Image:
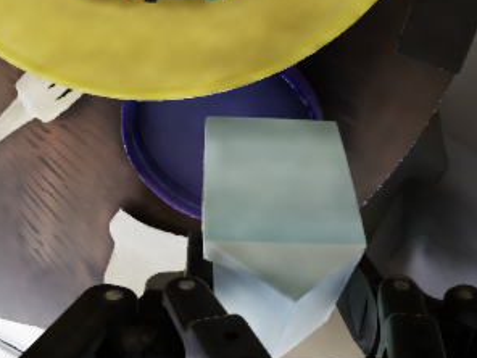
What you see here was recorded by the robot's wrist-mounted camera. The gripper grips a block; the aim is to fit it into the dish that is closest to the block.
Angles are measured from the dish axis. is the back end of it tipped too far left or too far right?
right
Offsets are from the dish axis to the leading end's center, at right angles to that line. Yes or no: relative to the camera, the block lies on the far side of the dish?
No
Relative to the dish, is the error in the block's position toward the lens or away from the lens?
Toward the lens
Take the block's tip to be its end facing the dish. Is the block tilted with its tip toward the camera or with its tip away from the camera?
It's tilted 6° with its tip toward the camera.
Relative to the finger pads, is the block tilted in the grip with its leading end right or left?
right
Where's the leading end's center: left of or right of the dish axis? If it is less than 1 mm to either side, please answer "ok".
right
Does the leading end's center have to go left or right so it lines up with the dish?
left
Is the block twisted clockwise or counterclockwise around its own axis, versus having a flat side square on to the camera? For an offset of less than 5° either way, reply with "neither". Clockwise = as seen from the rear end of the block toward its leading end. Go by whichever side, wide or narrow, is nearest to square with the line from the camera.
clockwise
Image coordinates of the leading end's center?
[264, 165]
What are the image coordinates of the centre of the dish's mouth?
[216, 145]
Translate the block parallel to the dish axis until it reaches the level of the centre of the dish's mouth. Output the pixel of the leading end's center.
[270, 146]
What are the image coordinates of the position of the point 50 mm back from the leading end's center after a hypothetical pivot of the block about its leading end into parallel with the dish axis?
[231, 253]
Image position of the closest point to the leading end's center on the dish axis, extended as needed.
[206, 163]
